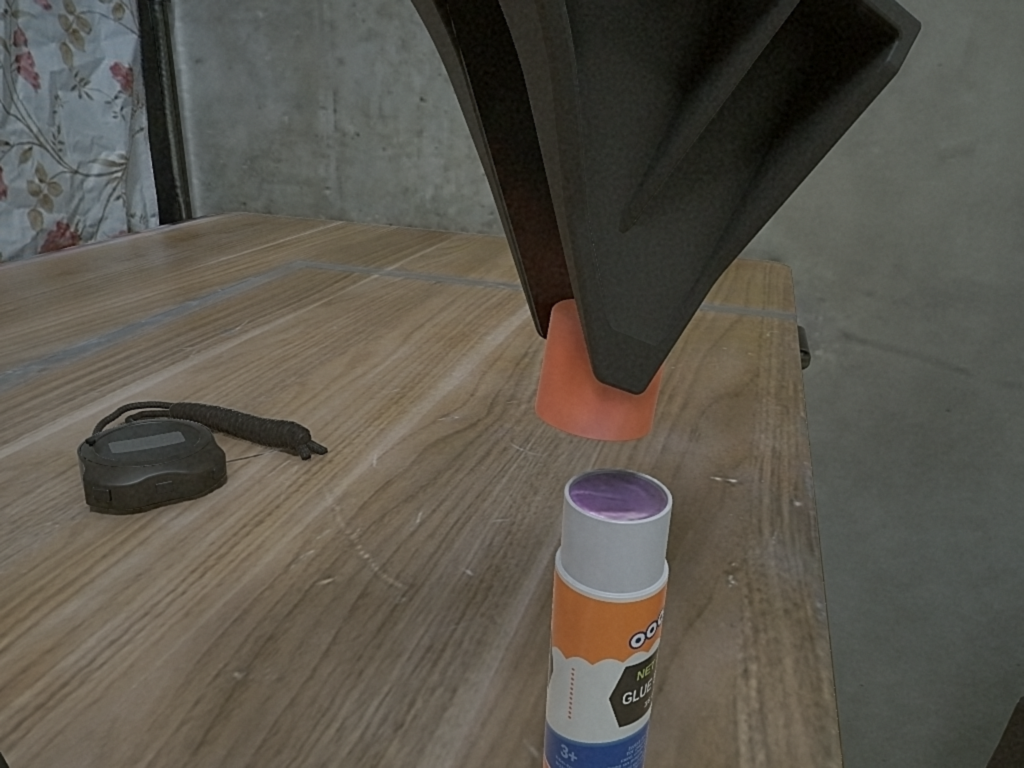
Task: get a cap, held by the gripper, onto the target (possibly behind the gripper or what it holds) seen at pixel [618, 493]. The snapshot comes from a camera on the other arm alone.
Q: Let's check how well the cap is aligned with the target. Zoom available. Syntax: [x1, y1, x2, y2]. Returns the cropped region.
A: [440, 360, 690, 610]
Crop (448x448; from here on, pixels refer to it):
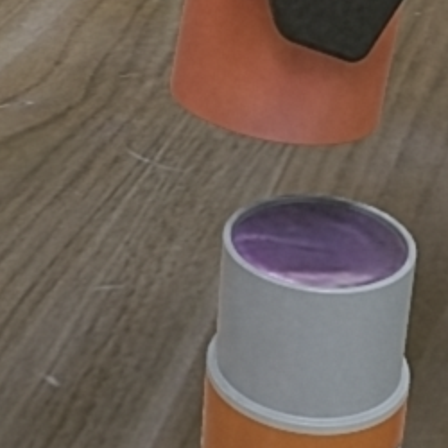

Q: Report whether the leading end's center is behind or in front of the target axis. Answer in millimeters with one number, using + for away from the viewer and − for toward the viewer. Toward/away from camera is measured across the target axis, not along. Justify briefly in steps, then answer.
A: Leading end at [273, 101], target at [319, 238]
Gap along the axis ≈ 15.5 mm
Pushed straight on, it lands at [265, 207]
Its miss has a component of 26.0 px away from the viewer
Scale that way ≈ 3.78 px/mm
Offset = 26.0 / 3.78 = 6.9 mm
=> +6.9

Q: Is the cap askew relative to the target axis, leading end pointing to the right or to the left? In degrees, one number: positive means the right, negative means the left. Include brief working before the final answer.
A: Leading end at [273, 101]
10 mm back along its center line: [287, 28]
If it were straight, that would be at [279, 28]
The difference has a component of 7.8 px to the right
At about 7.99 px/mm, that's 7.8 / 7.99 = 1.0 mm
Its back end leans asin(1.0 / 10) = 6° that way, so its leading end points to the left
=> -6

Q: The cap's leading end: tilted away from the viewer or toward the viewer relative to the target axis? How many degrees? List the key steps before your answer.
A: Leading end at [273, 101]
10 mm back along its center line: [287, 28]
If it were straight, that would be at [279, 28]
The difference has a component of 1.6 px away from the viewer
At about 2.88 px/mm, that's 1.6 / 2.88 = 0.6 mm
Its back end leans asin(0.6 / 10) = 3° that way, so its leading end points toward the viewer
=> 3 degrees toward

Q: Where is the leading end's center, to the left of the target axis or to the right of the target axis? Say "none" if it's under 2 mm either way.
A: Left
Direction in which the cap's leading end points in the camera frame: [-0.13, 0.93, 0.34]
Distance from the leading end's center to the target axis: 10.0 mm
